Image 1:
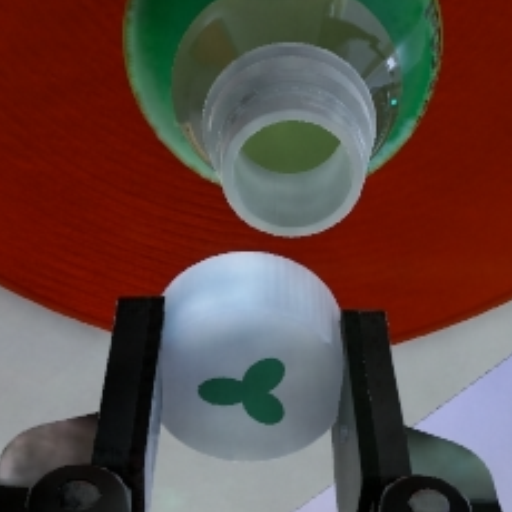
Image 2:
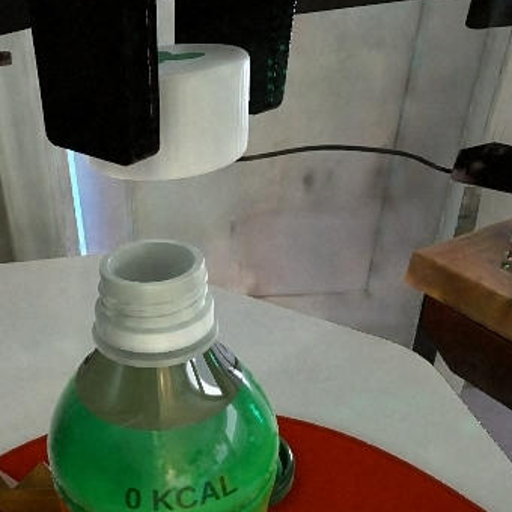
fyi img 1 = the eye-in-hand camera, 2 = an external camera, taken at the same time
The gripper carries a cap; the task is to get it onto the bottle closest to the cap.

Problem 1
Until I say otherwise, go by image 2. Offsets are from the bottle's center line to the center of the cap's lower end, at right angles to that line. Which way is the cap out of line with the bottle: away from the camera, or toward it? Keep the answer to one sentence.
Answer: It is out of line toward the camera.
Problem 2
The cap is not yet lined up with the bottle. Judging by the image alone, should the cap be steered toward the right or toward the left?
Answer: Toward the left
